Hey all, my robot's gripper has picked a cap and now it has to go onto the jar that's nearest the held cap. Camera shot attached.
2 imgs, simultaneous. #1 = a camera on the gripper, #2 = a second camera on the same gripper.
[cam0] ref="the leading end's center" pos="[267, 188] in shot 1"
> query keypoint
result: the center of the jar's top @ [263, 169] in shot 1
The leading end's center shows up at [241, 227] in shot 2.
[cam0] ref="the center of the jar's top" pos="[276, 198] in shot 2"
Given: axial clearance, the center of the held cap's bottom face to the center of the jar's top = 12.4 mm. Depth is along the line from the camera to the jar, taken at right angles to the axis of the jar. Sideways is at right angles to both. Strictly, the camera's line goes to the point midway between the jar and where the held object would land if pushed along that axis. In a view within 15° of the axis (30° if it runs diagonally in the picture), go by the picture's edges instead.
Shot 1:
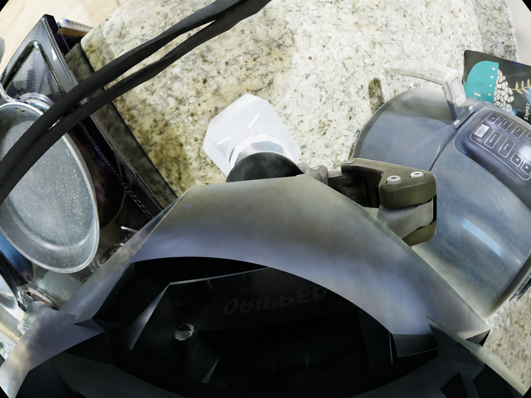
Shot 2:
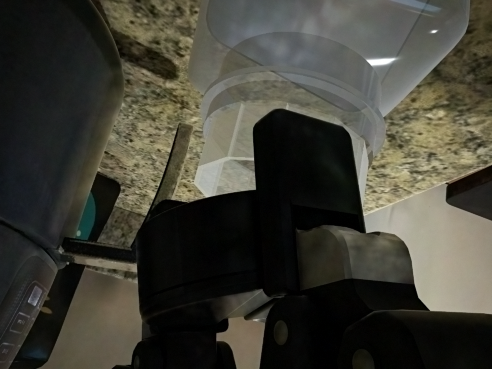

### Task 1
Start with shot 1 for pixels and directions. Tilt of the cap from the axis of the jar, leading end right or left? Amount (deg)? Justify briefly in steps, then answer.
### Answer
Leading end at [267, 188]
10 mm back along its center line: [266, 191]
If it were straight, that would be at [270, 195]
The difference has a component of 2.0 px left
At about 1.52 px/mm, that's 2.0 / 1.52 = 1.3 mm
Its back end leans asin(1.3 / 10) = 7° that way, so its leading end points right
=> 7 deg right
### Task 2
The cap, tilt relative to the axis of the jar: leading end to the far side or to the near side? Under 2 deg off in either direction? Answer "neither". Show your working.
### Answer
Leading end at [267, 188]
10 mm back along its center line: [266, 191]
If it were straight, that would be at [270, 195]
The difference has a component of 4.3 px to the near side
At about 1.31 px/mm, that's 4.3 / 1.31 = 3.3 mm
Its back end leans asin(3.3 / 10) = 19° that way, so its leading end points to the far side
=> Far side
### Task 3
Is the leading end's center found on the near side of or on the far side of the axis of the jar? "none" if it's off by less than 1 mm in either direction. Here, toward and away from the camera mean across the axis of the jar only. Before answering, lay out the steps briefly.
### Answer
Shot 1: leading end at [267, 188], jar at [263, 169]
Shot 2: leading end at [241, 227], jar at [276, 198]
Let g be the gap along the axis, d the offset away from shot 1's camera, and s the offset to the right in shot 1
s ≈ -2.8 mm
In shot 1 it looks 13.3 mm out along the axis: 0.41 g + 0.91 d + 0.02 s = 13.3
In shot 2 it looks 9.0 mm out along the axis: 0.93 g - 0.16 d + 0.34 s = 9.0
Solving: g = 12.3 mm, d = 9.1 mm
=> Far side
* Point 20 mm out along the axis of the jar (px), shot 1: [268, 181]
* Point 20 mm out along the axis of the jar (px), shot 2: [261, 267]
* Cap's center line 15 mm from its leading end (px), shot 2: [250, 285]
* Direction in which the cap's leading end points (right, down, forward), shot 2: [-0.14, -0.92, 0.37]
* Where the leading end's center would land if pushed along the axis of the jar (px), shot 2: [252, 183]
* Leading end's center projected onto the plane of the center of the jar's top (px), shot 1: [264, 181]
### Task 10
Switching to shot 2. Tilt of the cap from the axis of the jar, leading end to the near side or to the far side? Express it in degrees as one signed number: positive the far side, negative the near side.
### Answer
-1
